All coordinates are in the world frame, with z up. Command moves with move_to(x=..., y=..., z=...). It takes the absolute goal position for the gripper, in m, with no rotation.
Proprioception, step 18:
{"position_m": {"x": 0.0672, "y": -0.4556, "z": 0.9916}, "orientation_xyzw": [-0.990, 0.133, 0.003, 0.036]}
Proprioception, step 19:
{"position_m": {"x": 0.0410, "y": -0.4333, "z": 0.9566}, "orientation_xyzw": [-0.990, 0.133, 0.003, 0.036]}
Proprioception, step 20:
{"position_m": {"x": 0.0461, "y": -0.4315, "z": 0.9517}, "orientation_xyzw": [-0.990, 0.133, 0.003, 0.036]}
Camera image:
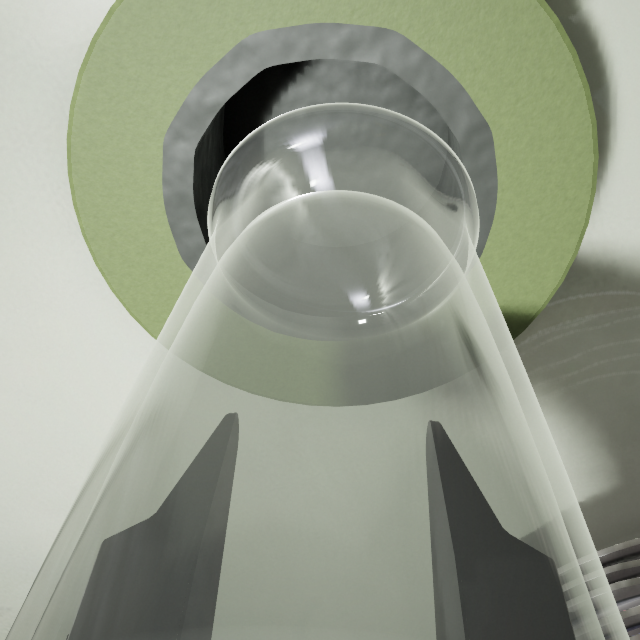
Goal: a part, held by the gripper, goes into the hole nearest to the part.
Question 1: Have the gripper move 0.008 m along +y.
move_to(x=0.0461, y=-0.4235, z=0.9517)

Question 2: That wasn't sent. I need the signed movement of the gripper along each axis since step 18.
{"x": -0.0211, "y": 0.0241, "z": -0.0399}
